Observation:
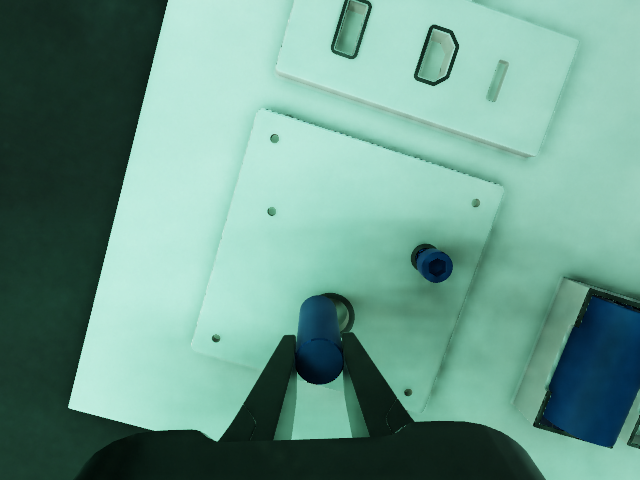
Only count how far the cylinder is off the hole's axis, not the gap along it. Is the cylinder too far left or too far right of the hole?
left
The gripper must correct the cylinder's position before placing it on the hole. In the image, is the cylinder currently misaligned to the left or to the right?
To the left
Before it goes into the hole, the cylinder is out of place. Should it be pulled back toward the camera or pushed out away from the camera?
Pushed out
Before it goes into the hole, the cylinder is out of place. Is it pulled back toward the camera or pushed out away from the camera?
Pulled back
